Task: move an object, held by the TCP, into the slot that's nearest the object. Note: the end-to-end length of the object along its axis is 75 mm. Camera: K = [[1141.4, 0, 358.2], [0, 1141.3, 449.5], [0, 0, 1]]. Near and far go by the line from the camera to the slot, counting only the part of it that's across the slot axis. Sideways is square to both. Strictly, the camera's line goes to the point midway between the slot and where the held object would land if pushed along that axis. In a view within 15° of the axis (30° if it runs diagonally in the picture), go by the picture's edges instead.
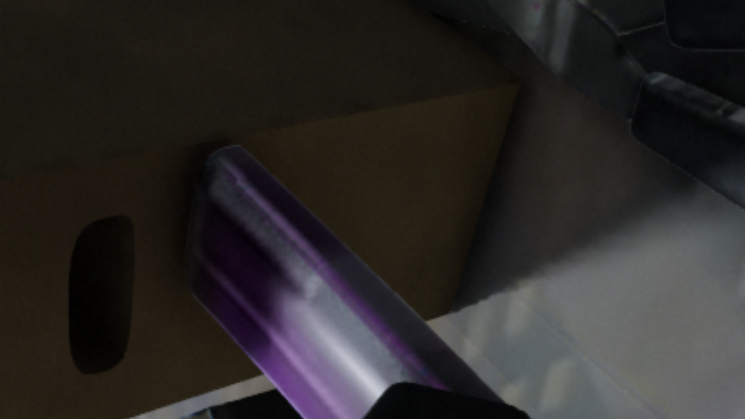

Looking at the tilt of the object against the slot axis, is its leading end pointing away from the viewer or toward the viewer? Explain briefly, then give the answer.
Leading end at (211, 221)
30 mm back along its center line: (347, 372)
If it were straight, that would be at (349, 361)
The difference has a component of 8.0 px away from the viewer
At about 4.81 px/mm, that's 8.0 / 4.81 = 1.7 mm
Its tail end leans asin(1.7 / 30) = 3° that way, so its leading end points toward the viewer
Answer: Toward

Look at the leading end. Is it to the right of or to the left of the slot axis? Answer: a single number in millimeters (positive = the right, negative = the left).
17.1
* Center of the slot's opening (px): (101, 300)
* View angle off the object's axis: 50 deg
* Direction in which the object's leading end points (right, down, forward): [-0.59, -0.67, 0.45]
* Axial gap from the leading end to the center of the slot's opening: 1.6 mm
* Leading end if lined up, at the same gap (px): (107, 307)
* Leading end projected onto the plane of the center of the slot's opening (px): (204, 215)
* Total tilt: 4 deg
